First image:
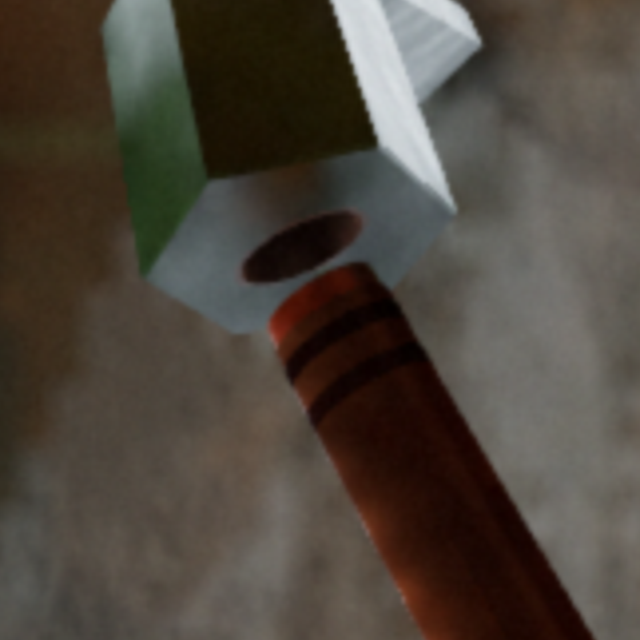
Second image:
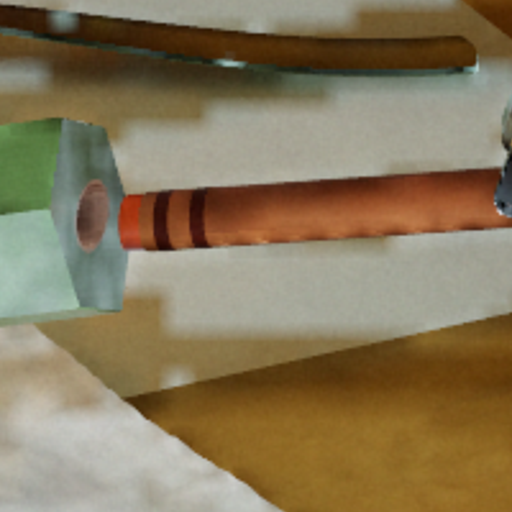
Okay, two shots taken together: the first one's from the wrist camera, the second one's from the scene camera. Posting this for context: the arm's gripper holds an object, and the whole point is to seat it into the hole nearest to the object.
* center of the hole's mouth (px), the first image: (301, 249)
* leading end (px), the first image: (316, 294)
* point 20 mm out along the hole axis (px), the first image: (351, 434)
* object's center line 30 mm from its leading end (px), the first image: (468, 571)
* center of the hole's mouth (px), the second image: (92, 215)
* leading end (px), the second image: (123, 223)
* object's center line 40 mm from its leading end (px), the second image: (416, 202)
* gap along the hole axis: 4.3 mm
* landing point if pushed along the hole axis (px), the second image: (94, 227)
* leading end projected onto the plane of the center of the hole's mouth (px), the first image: (306, 257)
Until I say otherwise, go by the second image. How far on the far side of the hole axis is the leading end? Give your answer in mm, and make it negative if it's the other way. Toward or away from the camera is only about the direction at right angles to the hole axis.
0.3
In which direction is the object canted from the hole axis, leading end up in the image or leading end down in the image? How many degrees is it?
up, 3°
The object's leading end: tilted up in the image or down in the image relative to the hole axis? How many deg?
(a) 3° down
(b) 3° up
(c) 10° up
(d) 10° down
b
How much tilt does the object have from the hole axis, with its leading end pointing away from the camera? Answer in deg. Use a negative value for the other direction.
-12
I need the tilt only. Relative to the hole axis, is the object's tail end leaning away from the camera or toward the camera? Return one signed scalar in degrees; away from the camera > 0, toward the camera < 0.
12
